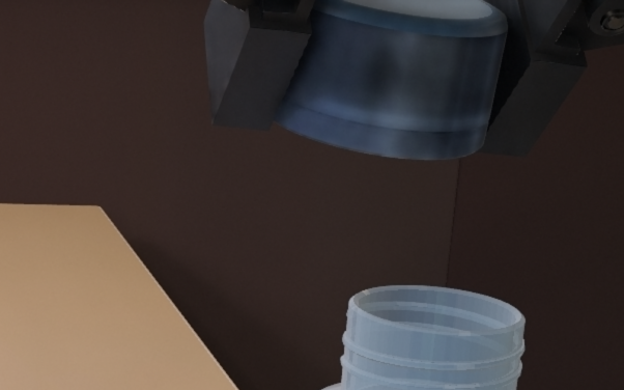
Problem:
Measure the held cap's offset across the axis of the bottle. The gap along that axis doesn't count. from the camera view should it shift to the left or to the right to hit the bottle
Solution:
to the right

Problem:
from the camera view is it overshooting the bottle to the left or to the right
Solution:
to the left

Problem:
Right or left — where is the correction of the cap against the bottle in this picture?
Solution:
Right

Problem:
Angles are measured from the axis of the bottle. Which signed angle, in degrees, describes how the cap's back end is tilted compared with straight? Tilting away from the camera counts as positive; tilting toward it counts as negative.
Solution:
-7°

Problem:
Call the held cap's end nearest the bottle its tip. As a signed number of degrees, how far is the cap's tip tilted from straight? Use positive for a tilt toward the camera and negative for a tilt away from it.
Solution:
-7°

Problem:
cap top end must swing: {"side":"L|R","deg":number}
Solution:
{"side":"L","deg":6}
